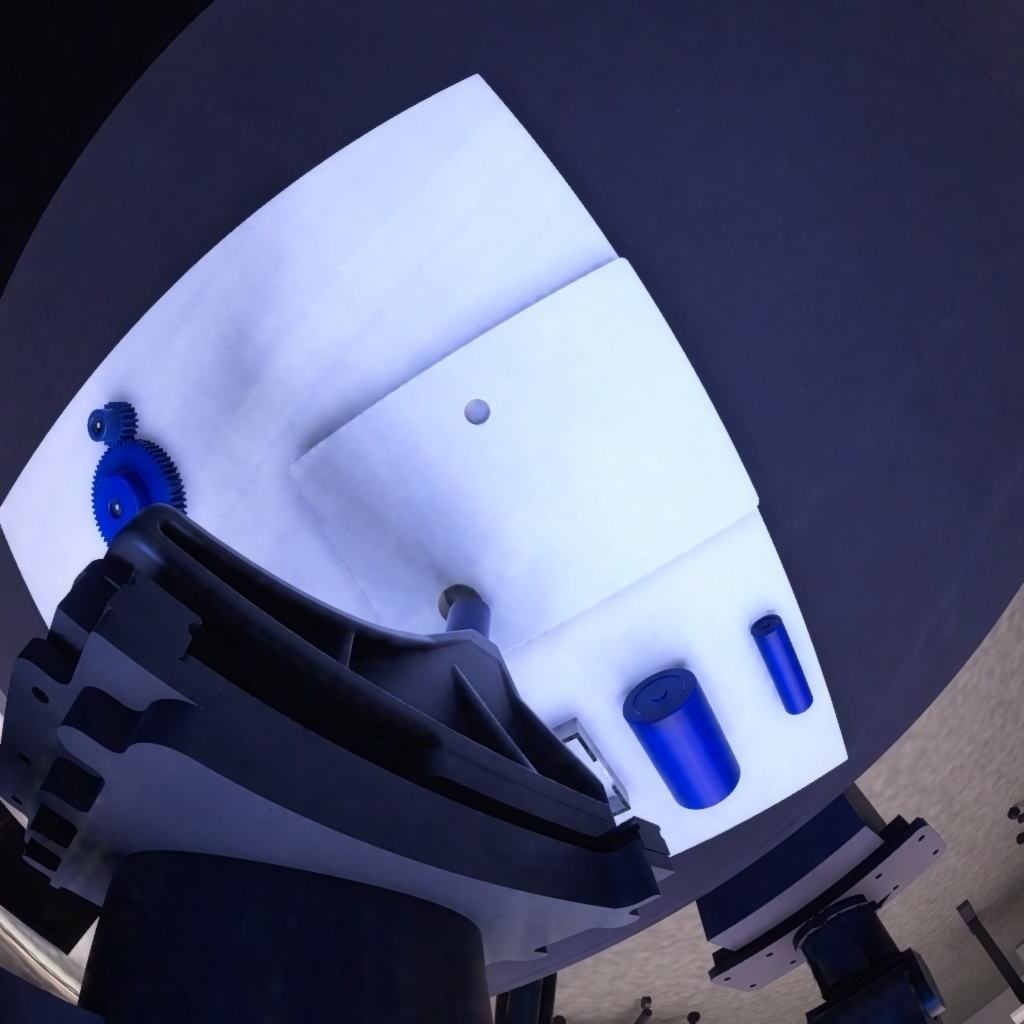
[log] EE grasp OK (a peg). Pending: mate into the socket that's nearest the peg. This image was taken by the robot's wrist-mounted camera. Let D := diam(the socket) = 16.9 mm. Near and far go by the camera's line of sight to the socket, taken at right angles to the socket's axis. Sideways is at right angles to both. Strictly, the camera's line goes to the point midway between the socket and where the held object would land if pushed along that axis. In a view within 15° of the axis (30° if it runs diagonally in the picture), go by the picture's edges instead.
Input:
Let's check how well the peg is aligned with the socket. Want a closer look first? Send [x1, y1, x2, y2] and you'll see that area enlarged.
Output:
[400, 540, 540, 680]
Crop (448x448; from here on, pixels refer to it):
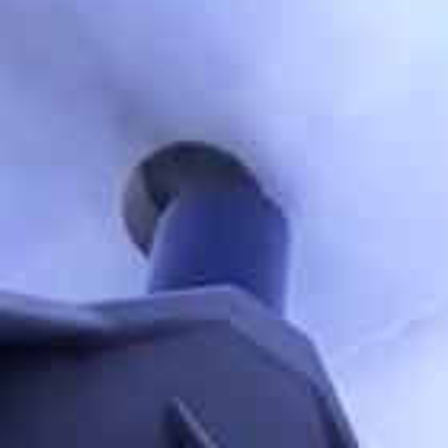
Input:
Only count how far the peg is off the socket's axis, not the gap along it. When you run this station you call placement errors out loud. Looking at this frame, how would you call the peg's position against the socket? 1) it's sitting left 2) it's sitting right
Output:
2
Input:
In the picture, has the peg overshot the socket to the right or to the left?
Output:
It has overshot to the right.
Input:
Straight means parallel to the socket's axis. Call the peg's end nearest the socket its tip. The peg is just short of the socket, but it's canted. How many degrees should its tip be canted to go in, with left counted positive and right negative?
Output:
-5°
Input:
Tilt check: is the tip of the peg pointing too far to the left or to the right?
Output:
left
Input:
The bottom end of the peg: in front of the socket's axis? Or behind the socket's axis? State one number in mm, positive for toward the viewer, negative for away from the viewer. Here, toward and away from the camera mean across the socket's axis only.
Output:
-0.5
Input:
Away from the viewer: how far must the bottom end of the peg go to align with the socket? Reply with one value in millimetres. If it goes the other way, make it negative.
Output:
-0.5
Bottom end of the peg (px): (224, 240)
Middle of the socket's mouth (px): (192, 210)
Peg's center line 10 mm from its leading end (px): (217, 283)
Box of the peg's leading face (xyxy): [157, 179, 292, 298]
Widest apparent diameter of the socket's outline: 144 px
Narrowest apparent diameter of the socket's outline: 131 px
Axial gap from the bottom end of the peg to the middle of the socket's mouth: 3.8 mm
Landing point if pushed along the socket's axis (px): (228, 228)
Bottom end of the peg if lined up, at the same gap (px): (188, 222)
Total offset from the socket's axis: 4.8 mm
